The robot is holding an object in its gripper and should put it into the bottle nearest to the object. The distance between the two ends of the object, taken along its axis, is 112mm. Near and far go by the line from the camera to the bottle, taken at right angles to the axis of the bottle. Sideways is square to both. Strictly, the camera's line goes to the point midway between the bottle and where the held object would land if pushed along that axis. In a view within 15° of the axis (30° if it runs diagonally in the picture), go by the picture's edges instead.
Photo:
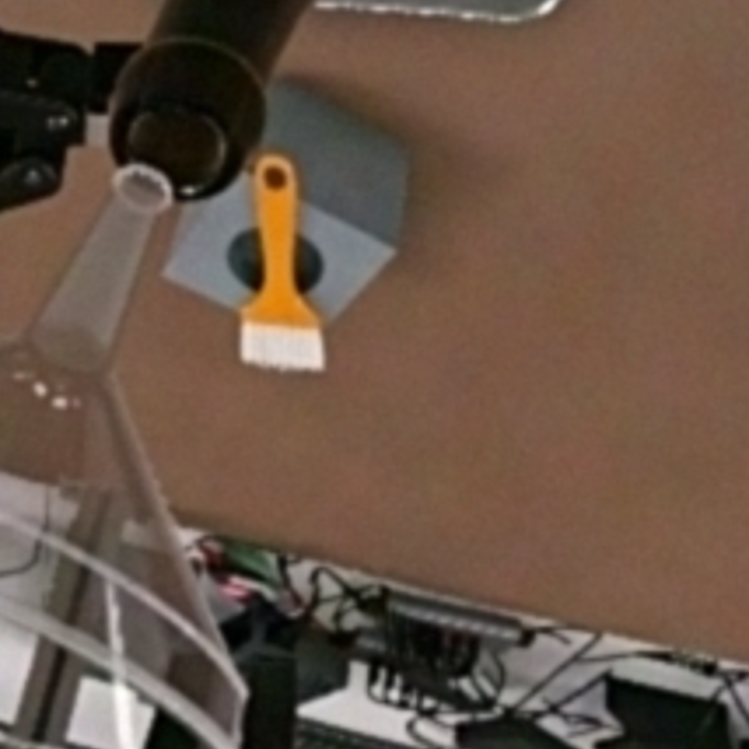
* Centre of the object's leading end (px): [143, 187]
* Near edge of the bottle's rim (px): [188, 115]
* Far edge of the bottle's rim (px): [161, 184]
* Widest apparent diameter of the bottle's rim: 99 px
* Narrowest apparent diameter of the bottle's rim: 74 px
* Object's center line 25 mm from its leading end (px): [101, 274]
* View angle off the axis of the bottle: 42 deg
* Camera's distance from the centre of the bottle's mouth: 22.2 cm
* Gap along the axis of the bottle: 7.9 mm
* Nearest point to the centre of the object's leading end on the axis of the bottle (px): [165, 175]
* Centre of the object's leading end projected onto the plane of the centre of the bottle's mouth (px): [153, 162]

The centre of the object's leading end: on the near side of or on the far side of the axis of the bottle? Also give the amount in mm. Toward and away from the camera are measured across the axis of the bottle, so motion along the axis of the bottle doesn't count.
5.0 mm to the far side

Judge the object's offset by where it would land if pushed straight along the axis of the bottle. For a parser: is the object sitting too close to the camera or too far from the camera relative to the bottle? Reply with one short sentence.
It is too far from the camera.

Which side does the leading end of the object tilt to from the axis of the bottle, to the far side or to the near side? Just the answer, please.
Near side

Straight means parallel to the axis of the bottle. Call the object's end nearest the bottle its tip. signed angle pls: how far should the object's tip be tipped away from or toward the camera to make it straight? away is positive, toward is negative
+2°

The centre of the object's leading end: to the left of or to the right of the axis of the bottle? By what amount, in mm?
3.1 mm left

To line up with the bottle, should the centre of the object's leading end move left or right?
Right
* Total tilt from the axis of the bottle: 4 deg
